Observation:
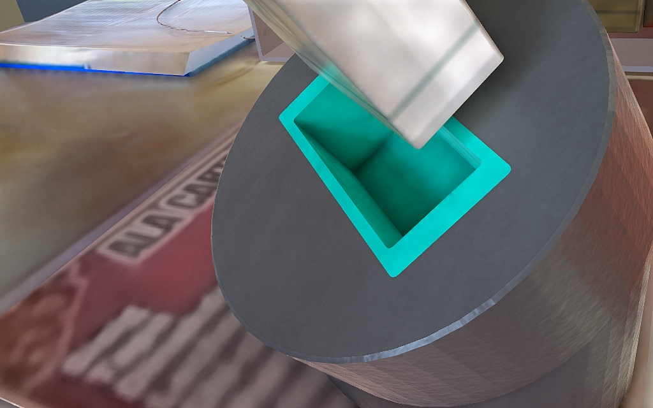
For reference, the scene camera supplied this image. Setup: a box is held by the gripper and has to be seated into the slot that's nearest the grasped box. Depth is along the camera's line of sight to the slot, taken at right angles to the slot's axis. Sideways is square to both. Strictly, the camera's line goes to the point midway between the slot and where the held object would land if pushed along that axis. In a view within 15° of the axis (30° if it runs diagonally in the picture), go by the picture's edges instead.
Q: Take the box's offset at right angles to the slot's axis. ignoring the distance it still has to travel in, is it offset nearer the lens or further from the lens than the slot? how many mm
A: further from the lens, 3.1 mm
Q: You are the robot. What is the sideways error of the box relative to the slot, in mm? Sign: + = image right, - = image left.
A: +14.6 mm
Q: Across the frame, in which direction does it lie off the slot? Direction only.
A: right
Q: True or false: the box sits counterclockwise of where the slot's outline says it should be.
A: True.
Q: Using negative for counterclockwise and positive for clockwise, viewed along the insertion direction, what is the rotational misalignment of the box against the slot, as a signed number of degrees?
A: -5°
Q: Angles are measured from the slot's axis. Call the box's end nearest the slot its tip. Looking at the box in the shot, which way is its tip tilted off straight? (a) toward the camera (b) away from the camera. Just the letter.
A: a
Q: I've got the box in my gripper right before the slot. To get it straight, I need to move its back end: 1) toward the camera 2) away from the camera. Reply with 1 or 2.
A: 1
